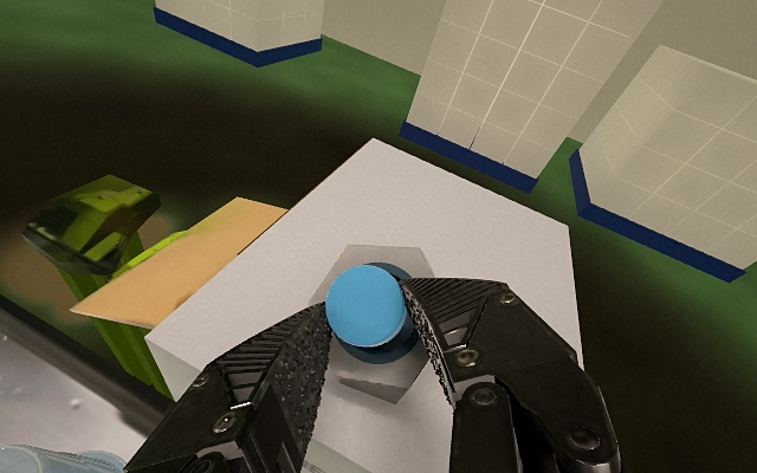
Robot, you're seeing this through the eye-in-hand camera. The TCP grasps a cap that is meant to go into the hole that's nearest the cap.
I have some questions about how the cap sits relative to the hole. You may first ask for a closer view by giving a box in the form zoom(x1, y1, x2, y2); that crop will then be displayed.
zoom(300, 240, 470, 410)
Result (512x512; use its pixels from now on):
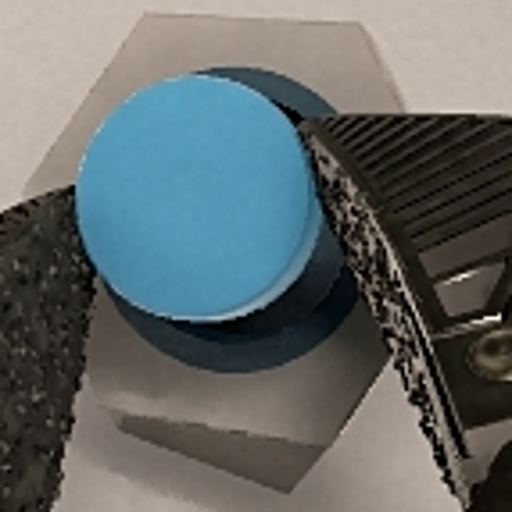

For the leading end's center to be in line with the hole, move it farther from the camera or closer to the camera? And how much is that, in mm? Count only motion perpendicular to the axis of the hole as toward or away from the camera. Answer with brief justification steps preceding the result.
Leading end at (209, 202), hole at (228, 214)
Gap along the axis ≈ 9.9 mm
Pushed straight in, it lands at (227, 202)
Its miss has a component of 1.4 px farther from the camera
Scale that way ≈ 6.1 px/mm
Offset = 1.4 / 6.1 = 0.2 mm
Answer: 0.2 mm closer

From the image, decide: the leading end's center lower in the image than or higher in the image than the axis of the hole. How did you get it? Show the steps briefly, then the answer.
Leading end at (209, 202), hole at (228, 214)
Gap along the axis ≈ 9.9 mm
Pushed straight in, it lands at (227, 202)
Its miss has a component of 12.3 px up in the image
Scale that way ≈ 6.46 px/mm
Offset = 12.3 / 6.46 = 1.9 mm
Answer: higher

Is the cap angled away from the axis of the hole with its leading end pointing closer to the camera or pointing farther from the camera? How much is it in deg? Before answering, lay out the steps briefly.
Leading end at (209, 202)
10 mm back along its center line: (198, 196)
If it were straight, that would be at (187, 201)
The difference has a component of 9.9 px closer to the camera
At about 6.88 px/mm, that's 9.9 / 6.88 = 1.4 mm
Its tail end leans asin(1.4 / 10) = 8° that way, so its leading end points farther from the camera
Answer: 8° farther
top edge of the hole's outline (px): (228, 92)
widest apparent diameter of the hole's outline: 251 px
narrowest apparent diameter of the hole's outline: 235 px
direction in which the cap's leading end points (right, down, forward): [0.12, 0.29, 0.95]
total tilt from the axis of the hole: 9°
